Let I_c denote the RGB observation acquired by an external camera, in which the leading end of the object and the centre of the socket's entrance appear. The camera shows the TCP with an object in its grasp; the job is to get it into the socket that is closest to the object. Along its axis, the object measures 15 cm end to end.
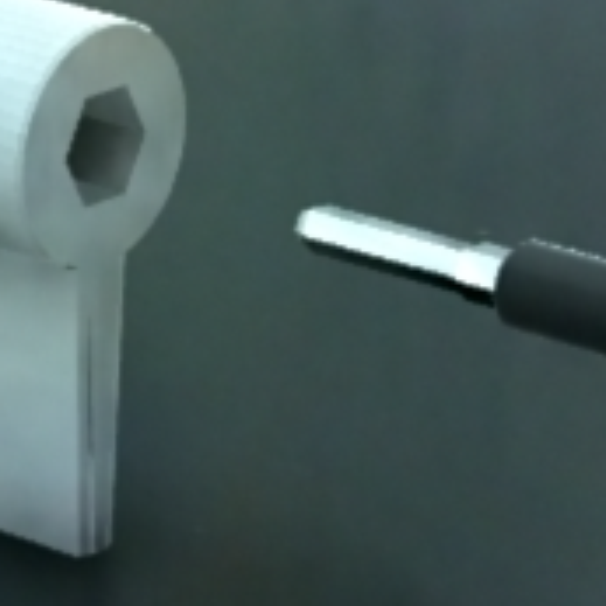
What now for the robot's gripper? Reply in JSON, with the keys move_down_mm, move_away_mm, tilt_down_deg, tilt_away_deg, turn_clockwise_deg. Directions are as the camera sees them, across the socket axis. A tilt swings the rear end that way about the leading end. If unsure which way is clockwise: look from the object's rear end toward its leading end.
{"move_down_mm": -1.8, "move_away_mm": -0.2, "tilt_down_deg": 0, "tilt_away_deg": 0, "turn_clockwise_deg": 0}
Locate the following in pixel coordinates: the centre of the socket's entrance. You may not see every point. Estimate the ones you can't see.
(105, 146)
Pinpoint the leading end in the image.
(306, 225)
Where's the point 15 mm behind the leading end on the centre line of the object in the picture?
(458, 267)
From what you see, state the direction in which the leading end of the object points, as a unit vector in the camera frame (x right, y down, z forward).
[-0.77, -0.21, 0.60]
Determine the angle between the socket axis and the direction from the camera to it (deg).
51.8°
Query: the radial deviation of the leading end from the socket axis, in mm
1.8 mm
